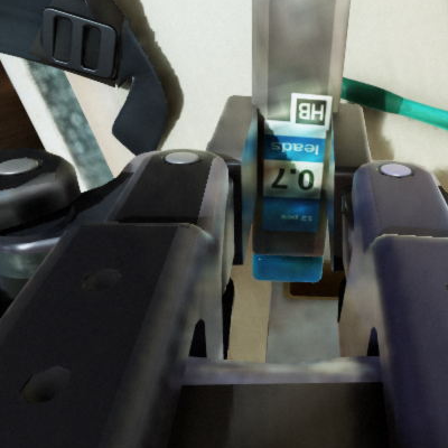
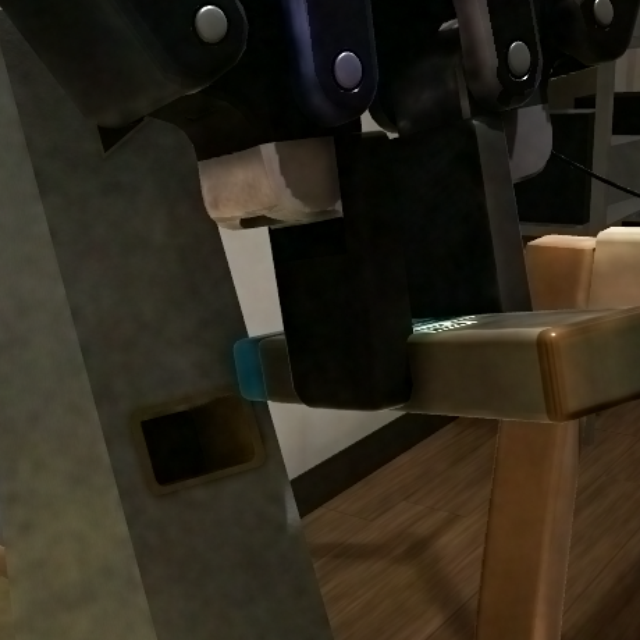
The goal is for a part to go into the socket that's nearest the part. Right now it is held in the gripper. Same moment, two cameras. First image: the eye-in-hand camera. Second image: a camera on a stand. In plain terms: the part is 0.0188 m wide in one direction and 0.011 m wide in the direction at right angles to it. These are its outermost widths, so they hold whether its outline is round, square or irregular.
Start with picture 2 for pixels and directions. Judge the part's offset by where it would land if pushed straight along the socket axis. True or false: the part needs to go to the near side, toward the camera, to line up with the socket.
True
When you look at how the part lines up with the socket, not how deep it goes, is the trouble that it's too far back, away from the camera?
Yes
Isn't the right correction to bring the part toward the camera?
Yes
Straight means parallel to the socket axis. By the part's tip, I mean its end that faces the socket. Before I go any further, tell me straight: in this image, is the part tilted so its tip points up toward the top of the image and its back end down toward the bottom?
Yes
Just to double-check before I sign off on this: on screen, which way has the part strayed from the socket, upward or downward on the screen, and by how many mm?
Upward, 8.6 mm
